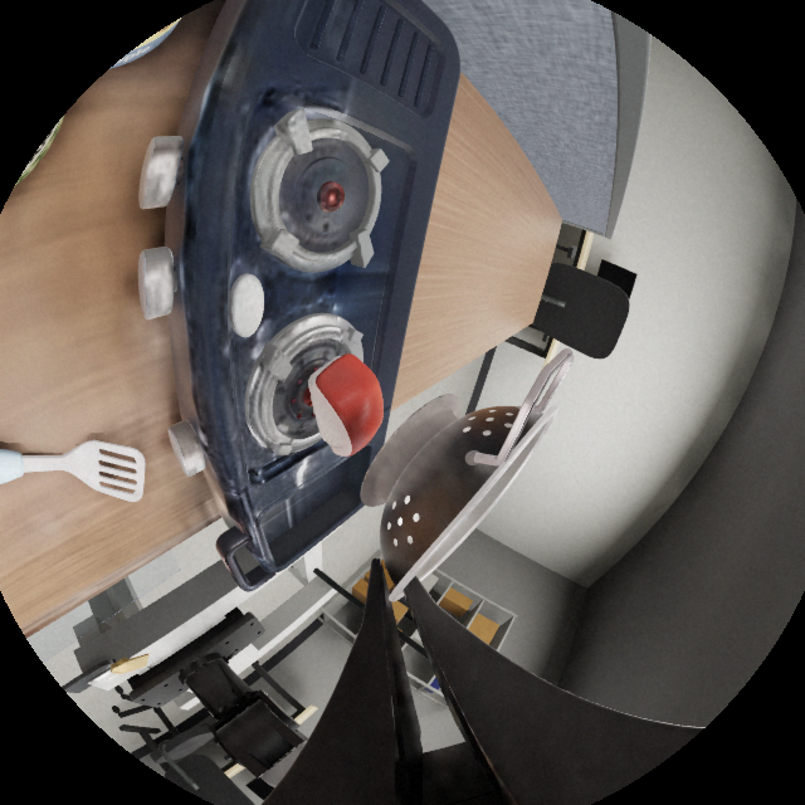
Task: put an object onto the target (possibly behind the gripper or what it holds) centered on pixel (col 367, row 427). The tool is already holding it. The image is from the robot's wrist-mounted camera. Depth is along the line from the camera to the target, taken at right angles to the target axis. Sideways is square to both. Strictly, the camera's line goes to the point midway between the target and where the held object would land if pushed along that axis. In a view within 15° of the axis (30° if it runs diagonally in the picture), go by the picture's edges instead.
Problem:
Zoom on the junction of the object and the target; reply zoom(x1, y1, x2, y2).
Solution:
zoom(310, 300, 570, 560)
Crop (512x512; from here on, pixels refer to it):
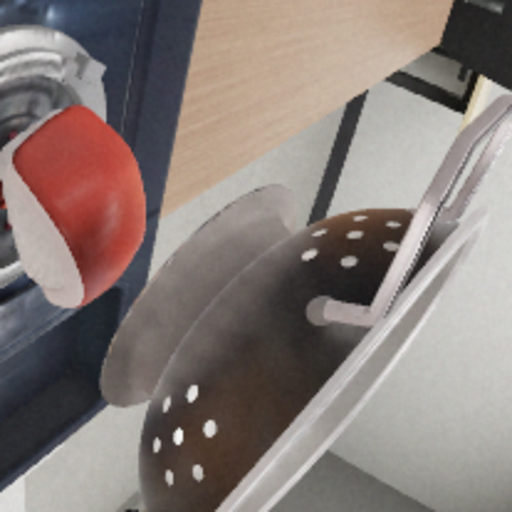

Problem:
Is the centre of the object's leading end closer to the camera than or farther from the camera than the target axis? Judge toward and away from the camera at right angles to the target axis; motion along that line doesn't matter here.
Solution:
Closer

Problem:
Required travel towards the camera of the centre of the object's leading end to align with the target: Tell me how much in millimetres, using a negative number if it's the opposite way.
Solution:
-8

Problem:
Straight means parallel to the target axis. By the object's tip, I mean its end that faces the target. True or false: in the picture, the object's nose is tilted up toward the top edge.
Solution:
True

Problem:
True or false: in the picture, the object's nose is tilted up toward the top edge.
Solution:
True

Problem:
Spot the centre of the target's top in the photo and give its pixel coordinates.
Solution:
(114, 250)

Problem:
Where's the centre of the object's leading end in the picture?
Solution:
(205, 301)

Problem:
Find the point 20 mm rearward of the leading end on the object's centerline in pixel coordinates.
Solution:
(274, 360)

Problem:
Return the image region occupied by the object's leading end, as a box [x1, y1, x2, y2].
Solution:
[97, 183, 295, 404]

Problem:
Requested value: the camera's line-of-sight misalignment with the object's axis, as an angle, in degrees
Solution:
70

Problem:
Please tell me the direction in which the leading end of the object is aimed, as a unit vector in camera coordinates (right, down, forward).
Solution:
[-0.70, -0.55, 0.46]

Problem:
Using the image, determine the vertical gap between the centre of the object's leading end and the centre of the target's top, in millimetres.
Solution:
30

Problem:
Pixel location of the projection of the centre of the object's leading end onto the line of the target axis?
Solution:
(212, 309)

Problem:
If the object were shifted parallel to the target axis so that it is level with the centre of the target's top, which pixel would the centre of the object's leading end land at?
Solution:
(103, 238)

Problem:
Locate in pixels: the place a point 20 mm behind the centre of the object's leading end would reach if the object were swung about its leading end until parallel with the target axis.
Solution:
(283, 347)

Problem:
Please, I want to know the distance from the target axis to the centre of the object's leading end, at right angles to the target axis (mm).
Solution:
8
